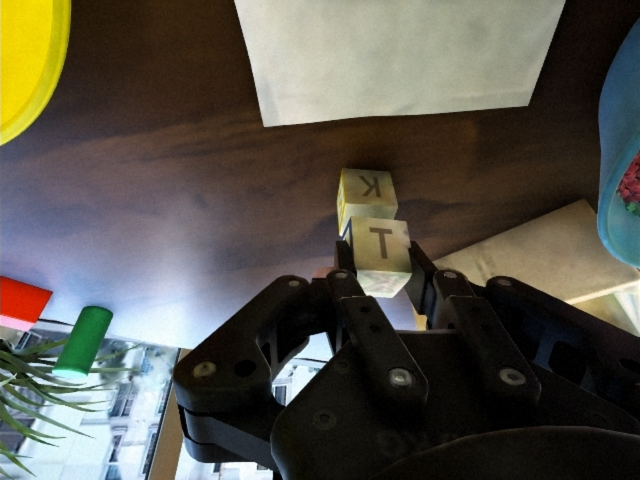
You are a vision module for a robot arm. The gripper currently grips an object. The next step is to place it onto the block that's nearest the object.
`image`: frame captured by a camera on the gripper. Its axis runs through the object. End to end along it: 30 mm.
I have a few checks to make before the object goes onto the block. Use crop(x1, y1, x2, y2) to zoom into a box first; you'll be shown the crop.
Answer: crop(310, 150, 470, 310)
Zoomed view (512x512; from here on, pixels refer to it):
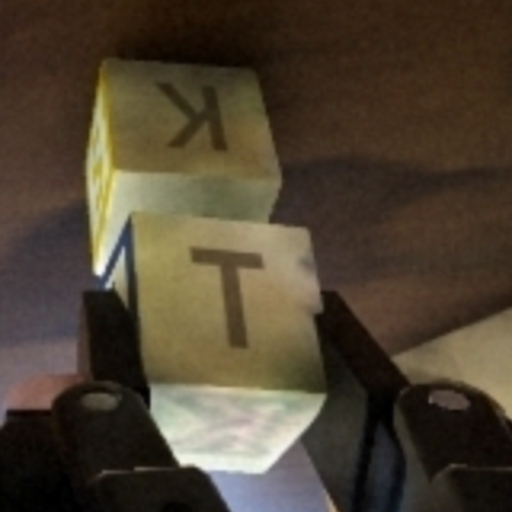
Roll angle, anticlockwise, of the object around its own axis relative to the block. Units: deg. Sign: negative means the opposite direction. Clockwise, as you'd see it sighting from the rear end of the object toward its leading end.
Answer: -6
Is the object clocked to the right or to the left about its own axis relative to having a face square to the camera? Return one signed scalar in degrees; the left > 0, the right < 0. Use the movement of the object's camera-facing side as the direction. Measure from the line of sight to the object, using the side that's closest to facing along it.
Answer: -21
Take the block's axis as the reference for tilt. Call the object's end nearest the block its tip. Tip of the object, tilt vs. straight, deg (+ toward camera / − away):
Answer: 5°
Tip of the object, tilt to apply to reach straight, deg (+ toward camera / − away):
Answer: -5°
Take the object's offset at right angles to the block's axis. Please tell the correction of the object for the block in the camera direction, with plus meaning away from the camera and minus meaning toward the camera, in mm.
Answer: +2 mm
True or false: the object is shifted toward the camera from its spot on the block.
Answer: True
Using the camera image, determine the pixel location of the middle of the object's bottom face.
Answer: (192, 268)
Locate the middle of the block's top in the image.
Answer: (183, 232)
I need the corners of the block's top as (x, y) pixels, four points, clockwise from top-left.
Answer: (113, 170), (286, 178), (245, 286), (92, 280)
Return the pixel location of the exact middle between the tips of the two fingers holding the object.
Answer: (201, 343)
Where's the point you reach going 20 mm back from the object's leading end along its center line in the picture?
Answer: (203, 372)
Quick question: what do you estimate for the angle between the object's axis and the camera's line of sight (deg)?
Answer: 57 degrees
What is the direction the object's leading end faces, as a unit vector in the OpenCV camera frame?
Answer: [-0.01, -0.84, 0.54]
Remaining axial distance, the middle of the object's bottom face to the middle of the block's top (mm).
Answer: 10 mm
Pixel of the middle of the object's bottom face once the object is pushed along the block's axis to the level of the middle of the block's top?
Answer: (186, 222)
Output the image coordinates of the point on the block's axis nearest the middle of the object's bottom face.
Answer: (189, 277)
